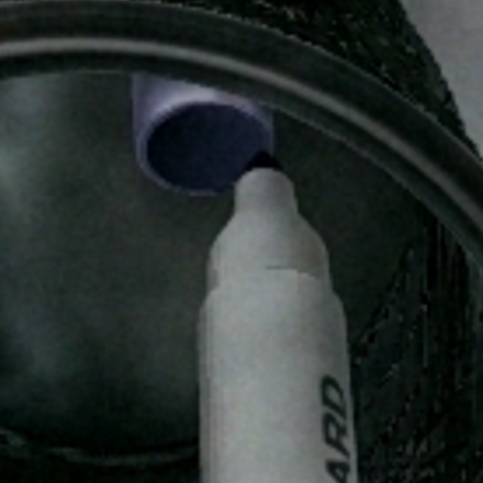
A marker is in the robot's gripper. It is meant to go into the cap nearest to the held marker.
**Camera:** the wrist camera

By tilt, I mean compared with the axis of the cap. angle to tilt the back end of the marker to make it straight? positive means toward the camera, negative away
-11°
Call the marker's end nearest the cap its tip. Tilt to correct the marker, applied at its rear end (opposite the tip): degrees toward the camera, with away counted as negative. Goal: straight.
-11°
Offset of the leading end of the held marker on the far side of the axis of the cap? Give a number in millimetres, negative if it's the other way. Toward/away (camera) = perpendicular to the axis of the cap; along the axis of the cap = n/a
-3
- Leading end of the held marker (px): (262, 155)
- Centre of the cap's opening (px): (205, 150)
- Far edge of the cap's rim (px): (209, 189)
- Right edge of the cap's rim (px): (265, 145)
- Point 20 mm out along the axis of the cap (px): (215, 297)
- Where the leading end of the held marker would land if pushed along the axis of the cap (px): (260, 128)
